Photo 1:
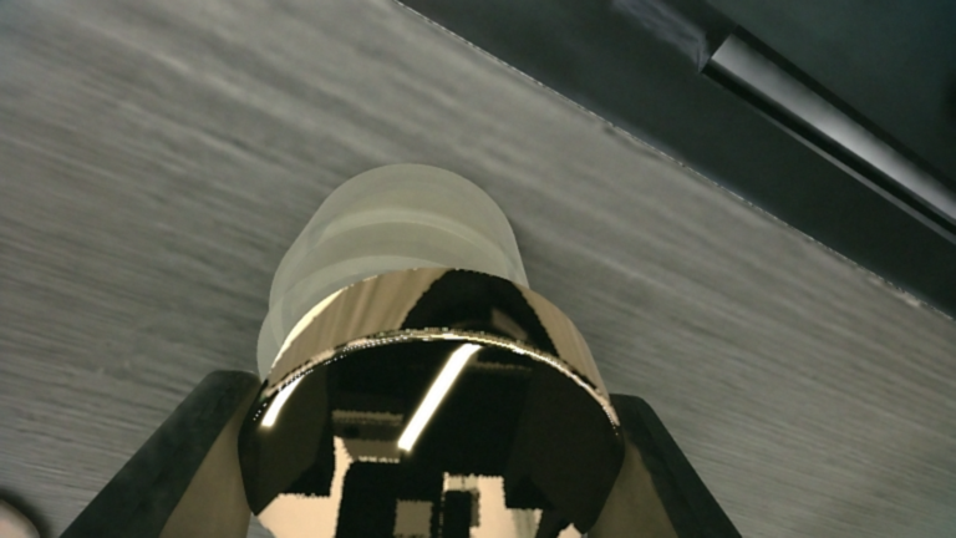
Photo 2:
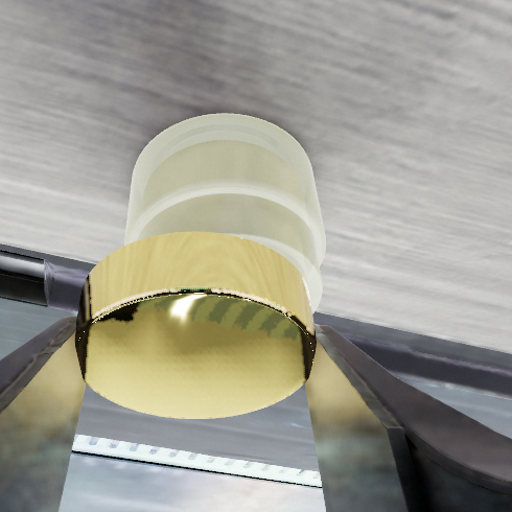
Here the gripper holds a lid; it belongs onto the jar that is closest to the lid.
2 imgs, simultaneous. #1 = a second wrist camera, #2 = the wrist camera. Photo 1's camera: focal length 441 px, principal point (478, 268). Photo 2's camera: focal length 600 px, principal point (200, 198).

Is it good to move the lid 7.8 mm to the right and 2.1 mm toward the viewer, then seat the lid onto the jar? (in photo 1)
No. That move goes the wrong way. Shift the lid 7.8 mm to the left and 2.1 mm toward the viewer. Then guide it straight on.
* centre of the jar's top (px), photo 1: (396, 375)
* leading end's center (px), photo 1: (438, 405)
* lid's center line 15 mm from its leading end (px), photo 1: (435, 483)
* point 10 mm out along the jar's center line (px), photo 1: (389, 418)
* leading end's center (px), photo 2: (195, 307)
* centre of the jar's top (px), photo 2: (226, 297)
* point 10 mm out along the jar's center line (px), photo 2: (228, 331)
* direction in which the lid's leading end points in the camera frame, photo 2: [0.00, -0.70, 0.71]
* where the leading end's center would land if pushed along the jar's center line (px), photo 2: (195, 292)
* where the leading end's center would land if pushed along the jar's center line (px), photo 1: (439, 386)
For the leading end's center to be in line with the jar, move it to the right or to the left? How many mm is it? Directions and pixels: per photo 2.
right, 7.8 mm
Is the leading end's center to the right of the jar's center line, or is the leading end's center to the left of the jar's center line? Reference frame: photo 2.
left
